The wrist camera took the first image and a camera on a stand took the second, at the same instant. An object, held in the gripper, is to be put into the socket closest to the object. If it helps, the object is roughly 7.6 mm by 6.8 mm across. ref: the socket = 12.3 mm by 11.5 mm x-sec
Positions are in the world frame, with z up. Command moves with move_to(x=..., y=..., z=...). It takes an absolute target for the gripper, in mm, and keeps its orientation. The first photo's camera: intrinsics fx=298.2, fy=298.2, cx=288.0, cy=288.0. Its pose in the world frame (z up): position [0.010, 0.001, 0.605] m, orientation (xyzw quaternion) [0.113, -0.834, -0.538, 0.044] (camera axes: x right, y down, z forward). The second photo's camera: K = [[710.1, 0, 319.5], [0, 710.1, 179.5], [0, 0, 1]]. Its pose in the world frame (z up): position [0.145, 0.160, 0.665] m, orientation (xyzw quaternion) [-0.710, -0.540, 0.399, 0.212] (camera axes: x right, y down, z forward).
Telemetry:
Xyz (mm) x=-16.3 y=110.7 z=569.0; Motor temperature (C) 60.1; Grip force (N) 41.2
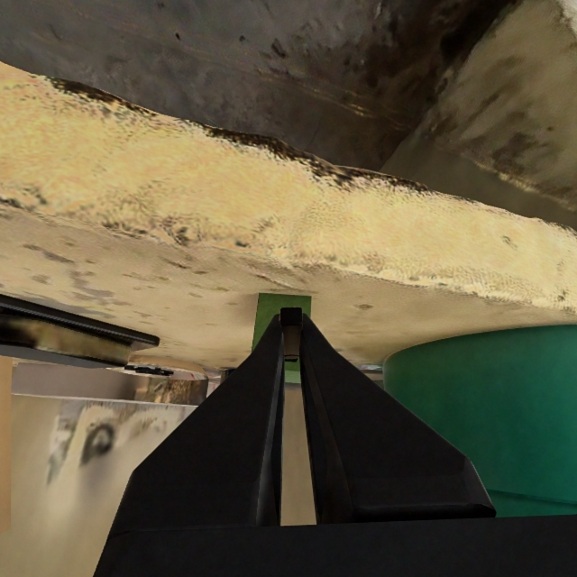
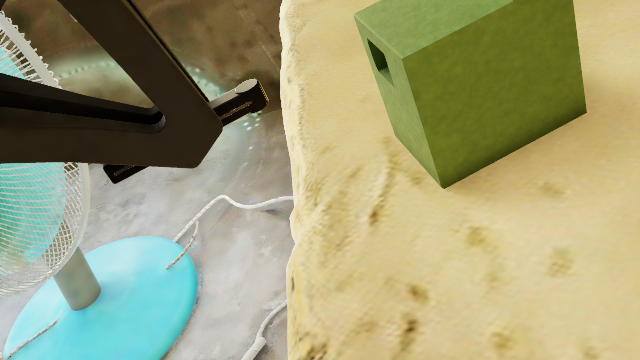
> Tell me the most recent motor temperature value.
60.1 C
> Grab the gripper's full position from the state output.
x=-16.3 y=110.7 z=569.0
